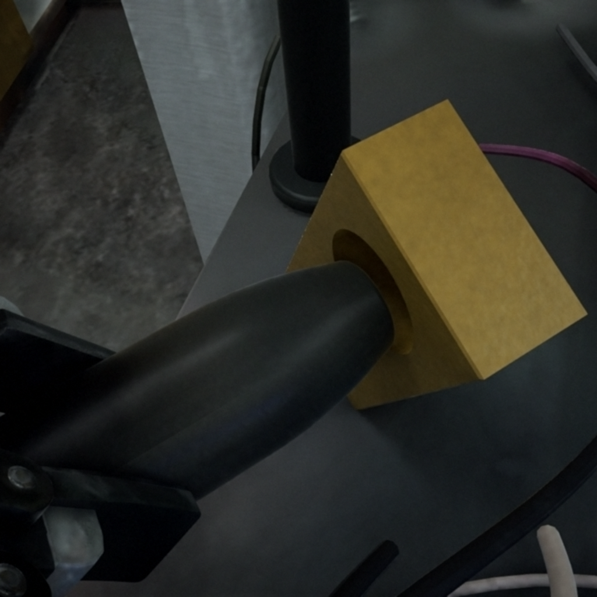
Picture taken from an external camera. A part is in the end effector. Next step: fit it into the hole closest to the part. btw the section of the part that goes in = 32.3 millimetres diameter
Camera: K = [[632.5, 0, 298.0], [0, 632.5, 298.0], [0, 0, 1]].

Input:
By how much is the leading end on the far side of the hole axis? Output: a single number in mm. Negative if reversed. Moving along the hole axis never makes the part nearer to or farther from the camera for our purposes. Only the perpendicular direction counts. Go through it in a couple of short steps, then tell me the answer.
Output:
Leading end at (369, 301), hole at (370, 292)
Gap along the axis ≈ 0.9 mm
Pushed straight in, it lands at (371, 299)
Its miss has a component of 2.4 px farther from the camera
Scale that way ≈ 1.34 px/mm
Offset = 2.4 / 1.34 = 1.8 mm
So: +1.8
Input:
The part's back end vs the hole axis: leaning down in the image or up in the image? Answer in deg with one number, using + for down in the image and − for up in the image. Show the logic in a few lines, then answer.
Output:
Leading end at (369, 301)
50 mm back along its center line: (195, 403)
If it were straight, that would be at (193, 400)
The difference has a component of 4.1 px down in the image
At about 4.25 px/mm, that's 4.1 / 4.25 = 1.0 mm
Its back end leans asin(1.0 / 50) = 1° that way, so its leading end points up in the image
So: +1
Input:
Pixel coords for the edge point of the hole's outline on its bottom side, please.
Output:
(405, 354)
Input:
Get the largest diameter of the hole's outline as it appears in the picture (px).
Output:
142 px
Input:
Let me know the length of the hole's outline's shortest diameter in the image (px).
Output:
48 px
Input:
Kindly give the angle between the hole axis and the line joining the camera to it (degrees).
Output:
70 deg
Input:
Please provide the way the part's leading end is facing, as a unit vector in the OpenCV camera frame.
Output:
[0.84, -0.48, 0.24]
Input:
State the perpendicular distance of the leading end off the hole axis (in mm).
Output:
2.5 mm
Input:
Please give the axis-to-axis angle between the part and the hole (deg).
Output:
1 deg
